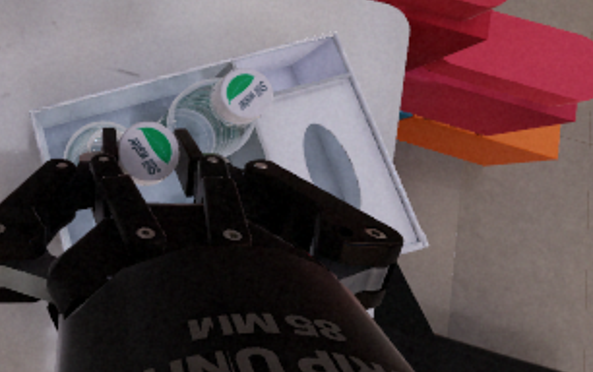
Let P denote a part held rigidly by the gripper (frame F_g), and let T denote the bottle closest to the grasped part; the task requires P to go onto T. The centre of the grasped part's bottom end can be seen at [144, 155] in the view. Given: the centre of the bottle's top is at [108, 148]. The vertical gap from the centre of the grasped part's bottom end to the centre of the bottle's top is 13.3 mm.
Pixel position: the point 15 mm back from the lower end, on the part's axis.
[148, 150]
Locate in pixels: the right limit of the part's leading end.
[174, 155]
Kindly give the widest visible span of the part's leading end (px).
60 px
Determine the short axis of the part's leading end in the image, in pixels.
58 px
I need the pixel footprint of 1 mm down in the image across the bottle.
1.7
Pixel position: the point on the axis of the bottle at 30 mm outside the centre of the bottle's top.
[112, 139]
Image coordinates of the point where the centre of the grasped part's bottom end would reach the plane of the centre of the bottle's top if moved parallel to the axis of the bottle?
[141, 158]
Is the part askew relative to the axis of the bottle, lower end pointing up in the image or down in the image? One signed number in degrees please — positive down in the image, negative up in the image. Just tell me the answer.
2.5
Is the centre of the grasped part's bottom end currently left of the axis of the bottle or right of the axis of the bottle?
right
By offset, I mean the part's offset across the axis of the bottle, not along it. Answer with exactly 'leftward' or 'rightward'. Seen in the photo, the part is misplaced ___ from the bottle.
rightward
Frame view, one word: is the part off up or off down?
down
